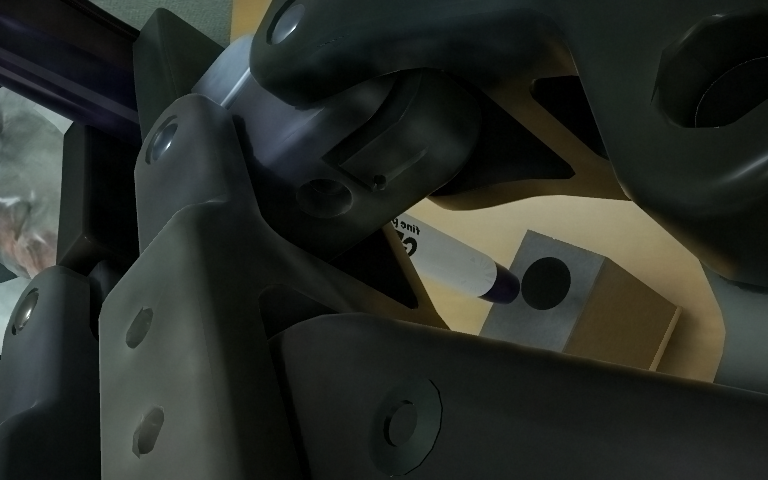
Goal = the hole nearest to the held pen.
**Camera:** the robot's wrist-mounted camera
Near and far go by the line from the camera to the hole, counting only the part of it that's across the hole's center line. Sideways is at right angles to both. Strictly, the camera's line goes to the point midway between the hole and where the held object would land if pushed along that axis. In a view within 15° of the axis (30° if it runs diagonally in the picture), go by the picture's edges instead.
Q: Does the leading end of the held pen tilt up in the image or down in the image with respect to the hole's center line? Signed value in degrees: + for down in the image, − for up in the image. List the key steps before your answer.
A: Leading end at (509, 290)
50 mm back along its center line: (381, 228)
If it were straight, that would be at (384, 223)
The difference has a component of 4.9 px down in the image
At about 4.92 px/mm, that's 4.9 / 4.92 = 1.0 mm
Its tail end leans asin(1.0 / 50) = 1° that way, so its leading end points up in the image
Answer: -1
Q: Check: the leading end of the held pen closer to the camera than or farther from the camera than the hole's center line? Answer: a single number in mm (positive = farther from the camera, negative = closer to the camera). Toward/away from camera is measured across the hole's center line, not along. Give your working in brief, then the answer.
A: Leading end at (509, 290), hole at (545, 283)
Gap along the axis ≈ 9.4 mm
Pushed straight in, it lands at (528, 300)
Its miss has a component of 6.2 px farther from the camera
Scale that way ≈ 3.34 px/mm
Offset = 6.2 / 3.34 = 1.9 mm
Answer: 1.9
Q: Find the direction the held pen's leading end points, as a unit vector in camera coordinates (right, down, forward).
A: [0.63, 0.30, 0.71]
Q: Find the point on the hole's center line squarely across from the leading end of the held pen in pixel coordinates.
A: (527, 272)
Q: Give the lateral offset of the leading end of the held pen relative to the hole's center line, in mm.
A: 6.3 mm
